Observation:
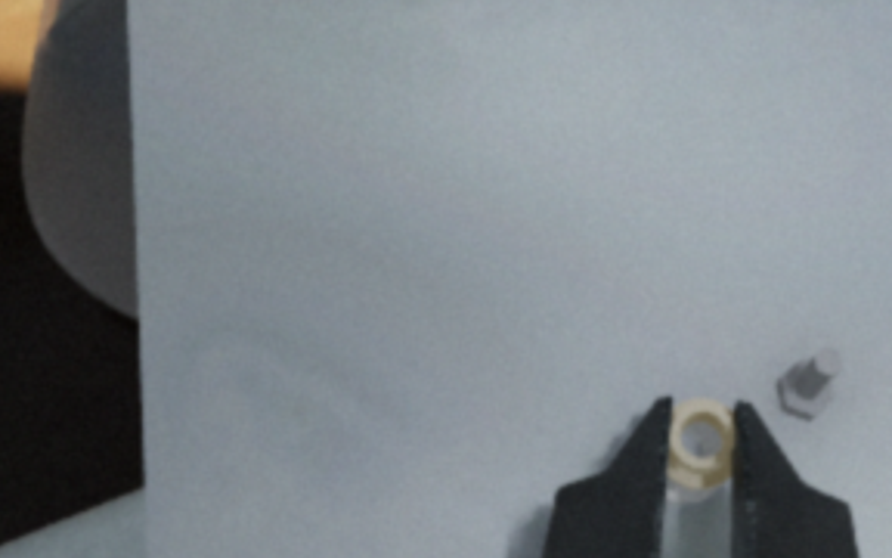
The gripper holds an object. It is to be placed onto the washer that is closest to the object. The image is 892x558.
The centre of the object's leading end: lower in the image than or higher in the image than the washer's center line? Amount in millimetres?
lower, 0.3 mm
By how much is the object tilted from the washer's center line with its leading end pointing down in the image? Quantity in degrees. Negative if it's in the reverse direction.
-4
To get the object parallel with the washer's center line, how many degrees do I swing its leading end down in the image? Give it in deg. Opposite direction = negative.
4
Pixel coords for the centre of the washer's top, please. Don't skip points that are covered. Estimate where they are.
(685, 451)
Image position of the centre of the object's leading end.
(700, 444)
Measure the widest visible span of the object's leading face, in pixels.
90 px
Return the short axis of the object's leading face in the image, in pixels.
87 px
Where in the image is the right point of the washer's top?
(734, 453)
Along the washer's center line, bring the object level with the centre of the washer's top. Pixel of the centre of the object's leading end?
(694, 454)
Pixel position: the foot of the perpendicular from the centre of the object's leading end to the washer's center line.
(690, 442)
